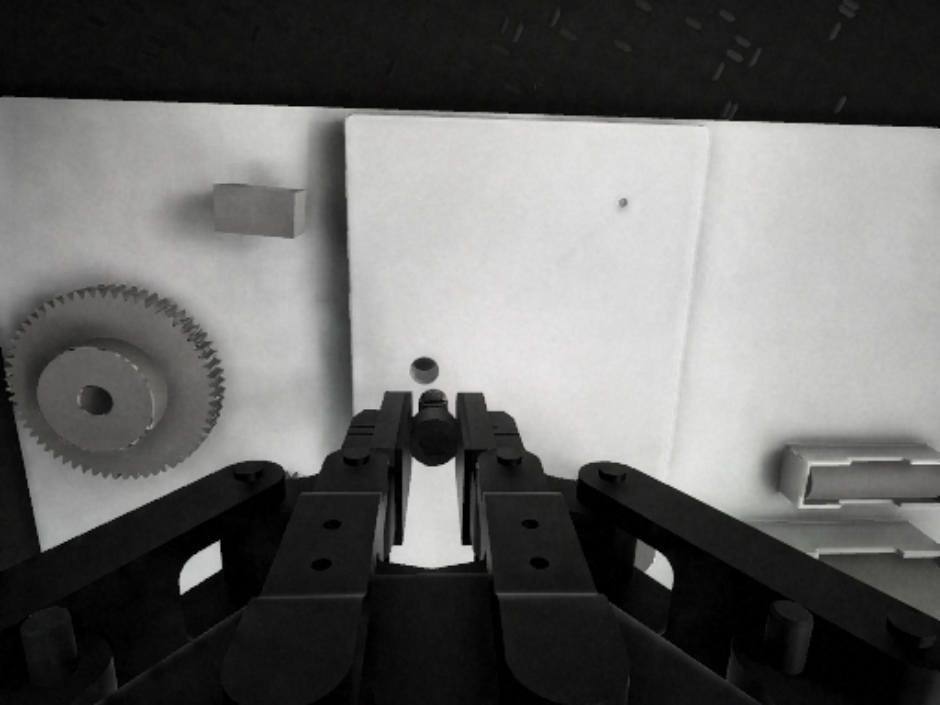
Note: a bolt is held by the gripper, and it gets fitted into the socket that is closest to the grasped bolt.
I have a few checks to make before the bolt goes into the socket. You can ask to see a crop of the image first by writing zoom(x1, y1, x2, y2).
zoom(330, 320, 520, 510)
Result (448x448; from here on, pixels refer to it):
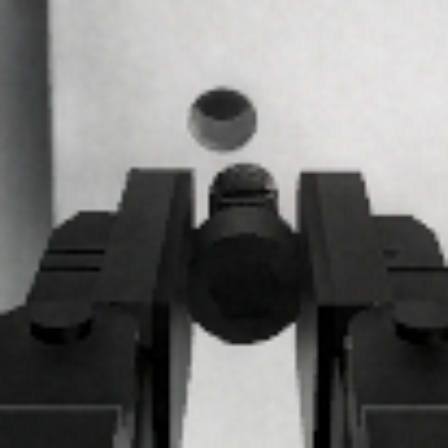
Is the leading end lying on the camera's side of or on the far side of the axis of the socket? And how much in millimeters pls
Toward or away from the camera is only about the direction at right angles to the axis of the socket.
far side, 3.2 mm
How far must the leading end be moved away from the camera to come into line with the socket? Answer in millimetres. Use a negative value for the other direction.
-3.2
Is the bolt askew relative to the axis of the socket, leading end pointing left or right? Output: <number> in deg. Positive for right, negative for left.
0
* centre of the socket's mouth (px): [221, 121]
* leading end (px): [243, 193]
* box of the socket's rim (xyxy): [187, 89, 255, 152]
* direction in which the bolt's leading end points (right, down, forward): [-0.06, -0.28, 0.96]
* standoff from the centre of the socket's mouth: 18.5 mm
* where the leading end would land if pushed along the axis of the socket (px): [242, 143]
